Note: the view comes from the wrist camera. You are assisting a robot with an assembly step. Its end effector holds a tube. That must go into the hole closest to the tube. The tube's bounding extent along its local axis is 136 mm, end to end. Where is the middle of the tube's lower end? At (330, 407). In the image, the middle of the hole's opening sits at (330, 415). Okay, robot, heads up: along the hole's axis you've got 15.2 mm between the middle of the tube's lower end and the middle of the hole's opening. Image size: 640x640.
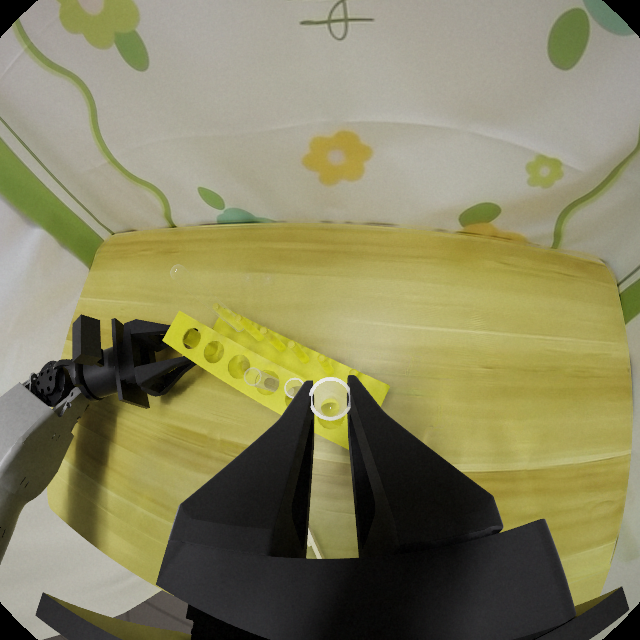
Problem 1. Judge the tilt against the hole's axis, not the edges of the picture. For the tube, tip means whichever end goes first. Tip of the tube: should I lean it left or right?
Right.
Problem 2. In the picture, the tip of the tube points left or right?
left
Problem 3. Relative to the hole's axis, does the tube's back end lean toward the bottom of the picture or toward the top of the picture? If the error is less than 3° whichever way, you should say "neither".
neither
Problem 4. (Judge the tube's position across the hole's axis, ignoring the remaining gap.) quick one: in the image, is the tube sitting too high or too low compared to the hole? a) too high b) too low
a
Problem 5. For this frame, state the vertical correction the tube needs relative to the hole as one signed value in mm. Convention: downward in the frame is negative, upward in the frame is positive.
-6 mm
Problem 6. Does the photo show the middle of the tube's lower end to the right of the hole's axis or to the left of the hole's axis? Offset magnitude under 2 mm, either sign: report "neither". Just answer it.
neither
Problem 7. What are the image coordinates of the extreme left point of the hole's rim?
(317, 415)
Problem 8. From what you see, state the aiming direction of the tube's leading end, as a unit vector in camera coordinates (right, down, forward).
[0.03, 0.31, 0.95]
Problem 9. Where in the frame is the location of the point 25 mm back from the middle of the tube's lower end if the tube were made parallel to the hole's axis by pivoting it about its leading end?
(326, 405)
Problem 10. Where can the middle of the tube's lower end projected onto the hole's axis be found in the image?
(328, 415)
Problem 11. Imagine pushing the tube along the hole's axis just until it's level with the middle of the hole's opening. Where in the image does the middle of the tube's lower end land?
(332, 408)
